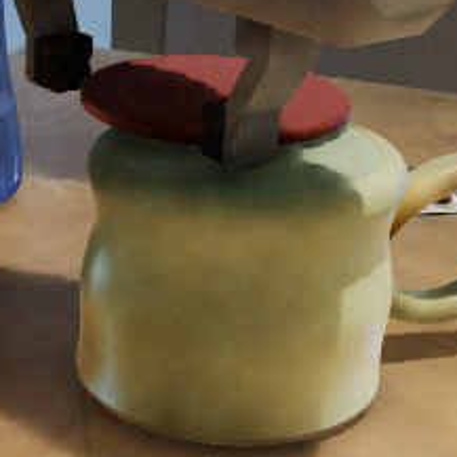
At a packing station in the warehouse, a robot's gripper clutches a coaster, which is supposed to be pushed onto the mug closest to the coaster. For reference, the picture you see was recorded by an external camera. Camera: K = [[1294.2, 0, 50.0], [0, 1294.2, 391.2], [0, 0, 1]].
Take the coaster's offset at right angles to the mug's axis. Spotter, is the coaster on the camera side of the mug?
No
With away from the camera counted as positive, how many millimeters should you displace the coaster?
-33.3 mm
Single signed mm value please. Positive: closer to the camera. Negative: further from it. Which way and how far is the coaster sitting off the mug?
-33.3
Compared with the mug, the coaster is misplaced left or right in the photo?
Left
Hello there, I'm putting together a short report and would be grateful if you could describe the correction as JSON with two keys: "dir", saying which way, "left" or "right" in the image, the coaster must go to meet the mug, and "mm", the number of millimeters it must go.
{"dir": "right", "mm": 11.7}
